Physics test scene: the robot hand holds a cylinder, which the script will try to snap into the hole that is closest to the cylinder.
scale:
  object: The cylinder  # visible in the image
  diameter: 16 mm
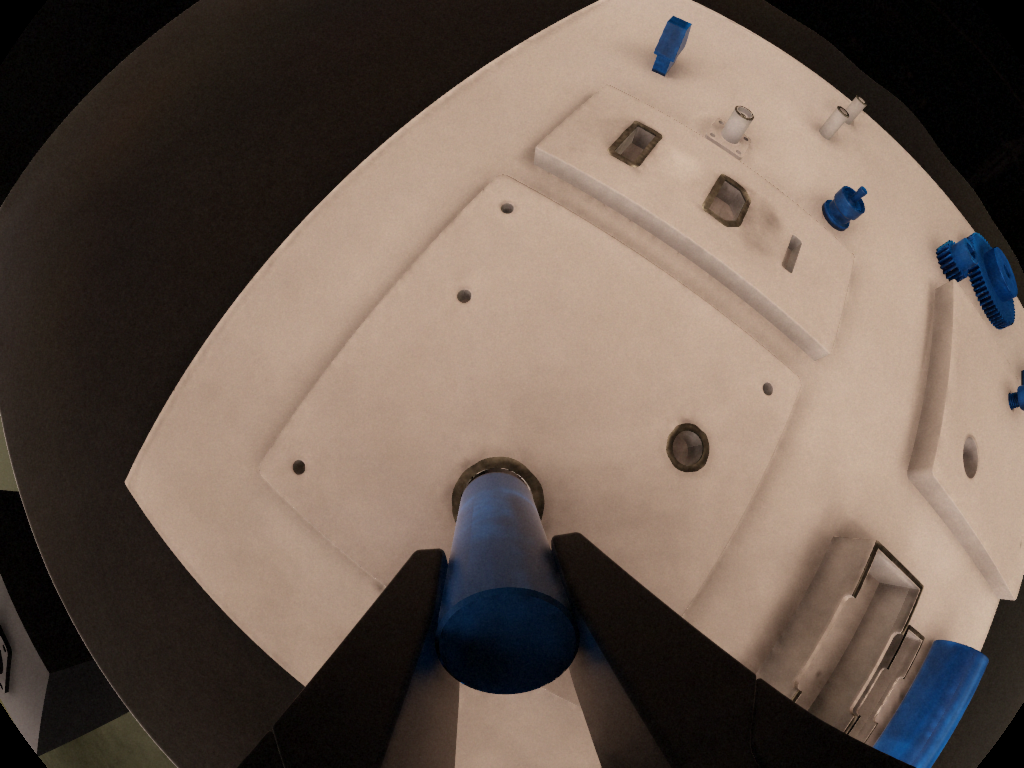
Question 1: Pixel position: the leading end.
(496, 506)

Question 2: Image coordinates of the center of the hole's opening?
(496, 504)

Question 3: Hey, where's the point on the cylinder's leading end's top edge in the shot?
(497, 471)

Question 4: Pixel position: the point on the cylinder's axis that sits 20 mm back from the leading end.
(499, 544)

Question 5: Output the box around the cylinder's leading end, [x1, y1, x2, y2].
[460, 471, 533, 539]

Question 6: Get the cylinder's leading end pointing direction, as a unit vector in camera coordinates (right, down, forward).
[-0.06, -0.04, 1.00]

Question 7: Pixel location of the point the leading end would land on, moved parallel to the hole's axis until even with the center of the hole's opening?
(497, 504)

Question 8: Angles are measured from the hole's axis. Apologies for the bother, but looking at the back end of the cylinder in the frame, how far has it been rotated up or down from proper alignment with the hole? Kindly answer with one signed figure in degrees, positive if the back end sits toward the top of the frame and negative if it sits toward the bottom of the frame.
-15.4°

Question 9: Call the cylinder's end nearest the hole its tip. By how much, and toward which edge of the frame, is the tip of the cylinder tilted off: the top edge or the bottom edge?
15.4° toward the top edge

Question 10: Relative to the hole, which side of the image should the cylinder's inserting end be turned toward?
Right

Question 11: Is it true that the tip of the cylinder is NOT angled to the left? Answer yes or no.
no

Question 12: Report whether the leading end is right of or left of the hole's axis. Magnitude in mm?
0 mm
